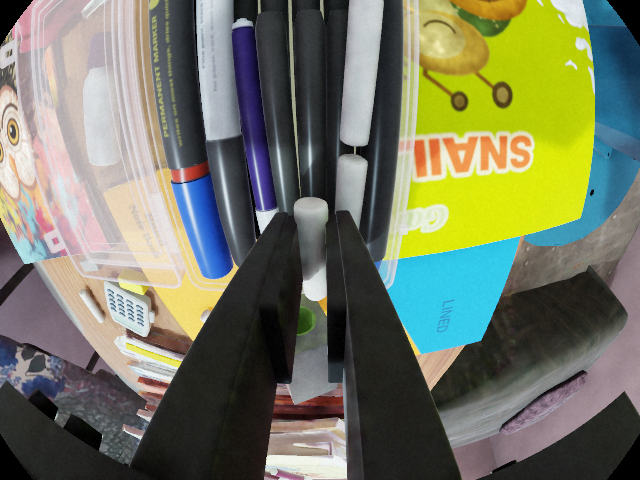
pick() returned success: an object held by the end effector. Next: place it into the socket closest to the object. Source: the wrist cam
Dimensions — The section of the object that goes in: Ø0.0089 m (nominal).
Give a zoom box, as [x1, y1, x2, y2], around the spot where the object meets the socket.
[240, 200, 420, 380]
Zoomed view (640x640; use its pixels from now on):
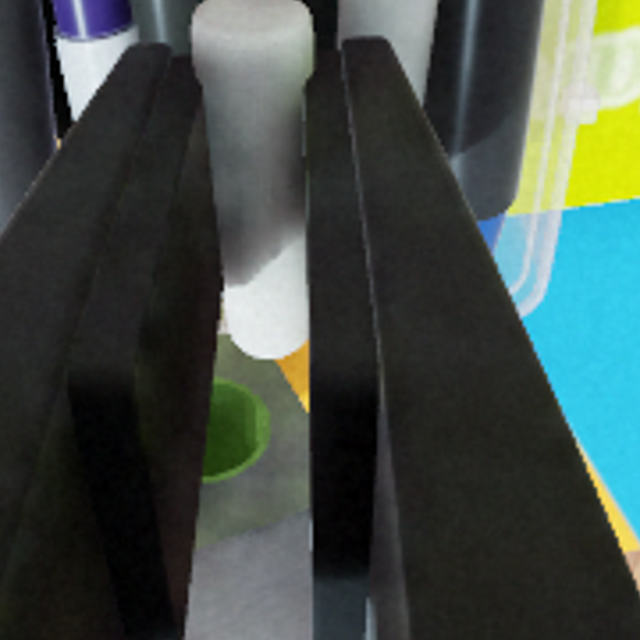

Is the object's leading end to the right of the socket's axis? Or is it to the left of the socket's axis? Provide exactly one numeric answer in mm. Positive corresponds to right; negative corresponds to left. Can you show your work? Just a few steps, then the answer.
Leading end at (271, 329), socket at (202, 427)
Gap along the axis ≈ 15.1 mm
Pushed straight in, it lands at (274, 425)
Its miss has a component of 72.4 px right
Scale that way ≈ 9.04 px/mm
Offset = 72.4 / 9.04 = 8.0 mm
Final answer: 8.0

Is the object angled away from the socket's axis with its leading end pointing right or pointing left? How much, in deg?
1° right

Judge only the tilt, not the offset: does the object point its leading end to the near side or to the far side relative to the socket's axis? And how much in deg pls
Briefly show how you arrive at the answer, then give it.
If it were straight, the object would be seen about 45° from end-on
It's seen about 39° from end-on
Its rear end leans 45 - 39 = 6° to the near side, so its leading end points to the far side
Final answer: 6° to the far side
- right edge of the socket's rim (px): (264, 422)
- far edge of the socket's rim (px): (200, 381)
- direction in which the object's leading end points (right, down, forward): [0.03, 0.78, 0.63]
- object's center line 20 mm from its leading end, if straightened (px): (264, 164)
